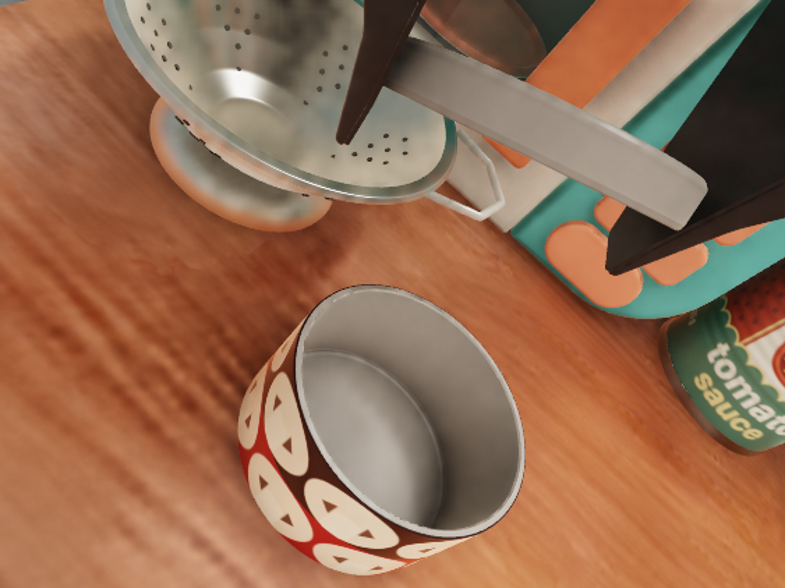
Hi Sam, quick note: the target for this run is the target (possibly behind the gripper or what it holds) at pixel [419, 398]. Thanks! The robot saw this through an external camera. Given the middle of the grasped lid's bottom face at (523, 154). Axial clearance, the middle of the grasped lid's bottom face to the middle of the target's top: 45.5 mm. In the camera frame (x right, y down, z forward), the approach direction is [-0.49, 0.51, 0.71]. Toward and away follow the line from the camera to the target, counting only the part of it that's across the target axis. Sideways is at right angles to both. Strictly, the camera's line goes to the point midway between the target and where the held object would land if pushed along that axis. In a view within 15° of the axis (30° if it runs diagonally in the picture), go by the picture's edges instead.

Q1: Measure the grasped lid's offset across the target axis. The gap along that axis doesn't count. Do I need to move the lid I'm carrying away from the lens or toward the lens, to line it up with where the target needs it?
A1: I need to move it toward the lens.
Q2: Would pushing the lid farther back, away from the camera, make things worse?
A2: Yes
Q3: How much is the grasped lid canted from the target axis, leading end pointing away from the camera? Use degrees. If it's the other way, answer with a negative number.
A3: -22
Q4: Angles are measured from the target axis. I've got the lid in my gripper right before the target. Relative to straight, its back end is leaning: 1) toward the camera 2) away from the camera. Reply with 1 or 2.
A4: 2
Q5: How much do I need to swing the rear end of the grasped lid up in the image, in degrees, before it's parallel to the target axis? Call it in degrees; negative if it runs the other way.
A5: -19
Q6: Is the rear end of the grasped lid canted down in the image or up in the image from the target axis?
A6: up
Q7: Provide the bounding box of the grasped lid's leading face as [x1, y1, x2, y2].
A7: [375, 81, 680, 232]
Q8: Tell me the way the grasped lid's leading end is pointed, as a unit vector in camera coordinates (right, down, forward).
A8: [-0.41, 0.84, 0.35]
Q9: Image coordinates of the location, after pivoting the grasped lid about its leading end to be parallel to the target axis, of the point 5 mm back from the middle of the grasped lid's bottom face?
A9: (540, 137)
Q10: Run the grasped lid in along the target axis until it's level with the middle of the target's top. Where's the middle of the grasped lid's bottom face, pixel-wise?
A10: (399, 280)
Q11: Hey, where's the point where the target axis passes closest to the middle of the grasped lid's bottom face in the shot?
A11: (568, 286)
